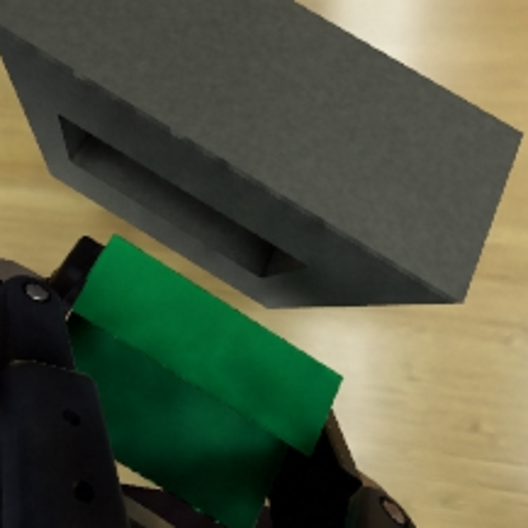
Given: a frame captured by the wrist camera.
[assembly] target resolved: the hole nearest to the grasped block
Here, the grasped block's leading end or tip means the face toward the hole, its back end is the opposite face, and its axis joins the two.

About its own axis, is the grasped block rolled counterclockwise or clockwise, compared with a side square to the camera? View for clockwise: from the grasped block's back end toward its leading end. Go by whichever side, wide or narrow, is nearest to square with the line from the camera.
Clockwise

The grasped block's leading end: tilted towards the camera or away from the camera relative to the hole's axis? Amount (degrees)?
0.2° away

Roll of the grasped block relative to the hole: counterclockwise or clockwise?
Clockwise

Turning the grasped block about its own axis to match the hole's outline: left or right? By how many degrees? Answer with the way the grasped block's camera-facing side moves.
4.7° left

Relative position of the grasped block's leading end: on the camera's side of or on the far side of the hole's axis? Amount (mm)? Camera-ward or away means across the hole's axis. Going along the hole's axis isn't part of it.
Unclear from this view: somewhere between 2.0 mm to the far side and 12.0 mm to the far side. A closer look or another angle would help.

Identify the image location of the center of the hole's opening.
(171, 206)

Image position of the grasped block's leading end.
(211, 304)

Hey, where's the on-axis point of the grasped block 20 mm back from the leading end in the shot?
(173, 376)

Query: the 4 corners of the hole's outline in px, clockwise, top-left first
(57, 113), (310, 267), (260, 278), (69, 161)

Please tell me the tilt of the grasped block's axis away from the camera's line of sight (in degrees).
82.8

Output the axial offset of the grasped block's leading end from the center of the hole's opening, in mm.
16.0

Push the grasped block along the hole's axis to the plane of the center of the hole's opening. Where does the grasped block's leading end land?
(240, 251)

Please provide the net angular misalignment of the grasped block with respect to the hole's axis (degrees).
0.4
